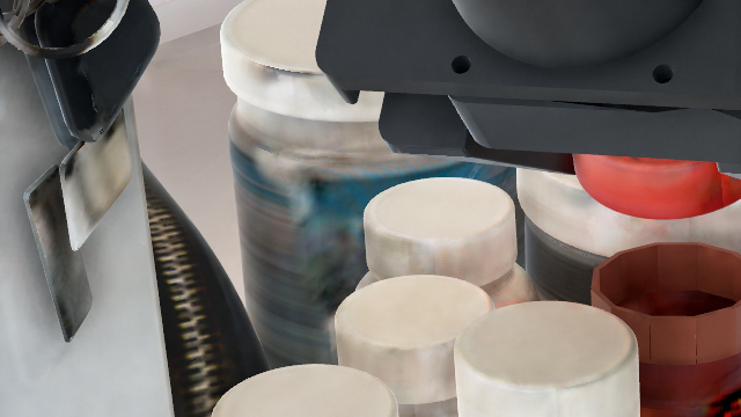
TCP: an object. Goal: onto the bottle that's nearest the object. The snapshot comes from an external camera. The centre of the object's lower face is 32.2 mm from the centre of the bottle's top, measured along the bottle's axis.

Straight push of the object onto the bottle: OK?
No. Swing the object's upper end 4° to the right and 14° away from the viewer, pivoting on its bottom. Then slide it straight on.
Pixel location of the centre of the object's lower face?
[673, 158]
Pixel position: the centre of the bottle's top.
[675, 279]
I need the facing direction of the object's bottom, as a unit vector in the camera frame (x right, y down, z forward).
[0.17, 0.77, 0.61]
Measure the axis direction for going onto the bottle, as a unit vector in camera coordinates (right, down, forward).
[0.08, 0.90, 0.43]
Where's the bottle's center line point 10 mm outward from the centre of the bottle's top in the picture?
[674, 242]
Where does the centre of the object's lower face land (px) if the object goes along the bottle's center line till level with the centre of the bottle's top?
[676, 280]
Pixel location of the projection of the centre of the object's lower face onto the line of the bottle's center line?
[673, 157]
